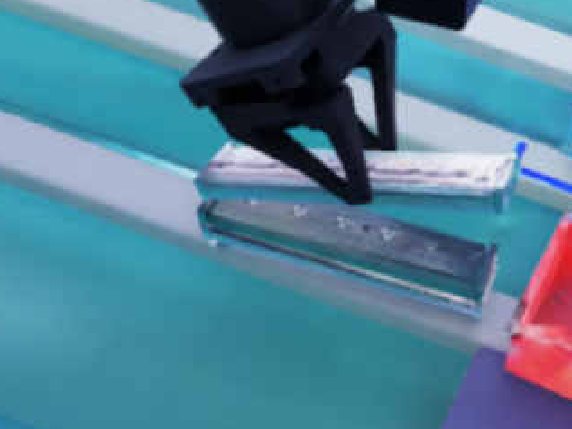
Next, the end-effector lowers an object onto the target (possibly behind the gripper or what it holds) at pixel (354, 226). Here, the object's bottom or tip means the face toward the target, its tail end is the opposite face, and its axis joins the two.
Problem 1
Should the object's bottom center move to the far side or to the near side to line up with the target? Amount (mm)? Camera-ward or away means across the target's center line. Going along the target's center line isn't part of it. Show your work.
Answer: Bottom at (360, 184), target at (354, 226)
Gap along the axis ≈ 55.6 mm
Pushed straight on, it lands at (361, 241)
Its miss has a component of 14.4 px to the near side
Scale that way ≈ 1.25 px/mm
Offset = 14.4 / 1.25 = 11.5 mm
So: 11.5 mm to the far side
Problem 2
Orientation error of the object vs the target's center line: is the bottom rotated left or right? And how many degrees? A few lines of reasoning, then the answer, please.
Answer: Bottom at (360, 184)
10 mm back along its center line: (355, 171)
If it were straight, that would be at (360, 173)
The difference has a component of 4.6 px left
At about 1.81 px/mm, that's 4.6 / 1.81 = 2.5 mm
Its tail end leans asin(2.5 / 10) = 14° that way, so its bottom points right
So: 14° right
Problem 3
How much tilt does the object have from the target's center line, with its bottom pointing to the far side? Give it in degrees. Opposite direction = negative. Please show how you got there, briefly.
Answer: If it were straight, the object would be seen about 40° from end-on
It's seen about 56° from end-on
Its tail end leans 56 - 40 = 16° to the far side, so its bottom points to the near side
So: -16
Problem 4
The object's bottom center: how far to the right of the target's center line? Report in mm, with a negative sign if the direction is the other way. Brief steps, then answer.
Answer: Bottom at (360, 184), target at (354, 226)
Gap along the axis ≈ 55.6 mm
Pushed straight on, it lands at (361, 241)
Its miss has a component of 6.4 px right
Scale that way ≈ 1.62 px/mm
Offset = 6.4 / 1.62 = 4.0 mm
So: 4.0
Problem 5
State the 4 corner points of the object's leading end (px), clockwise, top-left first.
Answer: (236, 159), (521, 170), (504, 214), (202, 199)
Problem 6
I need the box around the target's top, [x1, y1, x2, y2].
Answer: [213, 171, 488, 283]
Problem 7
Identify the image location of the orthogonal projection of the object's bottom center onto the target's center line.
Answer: (353, 169)
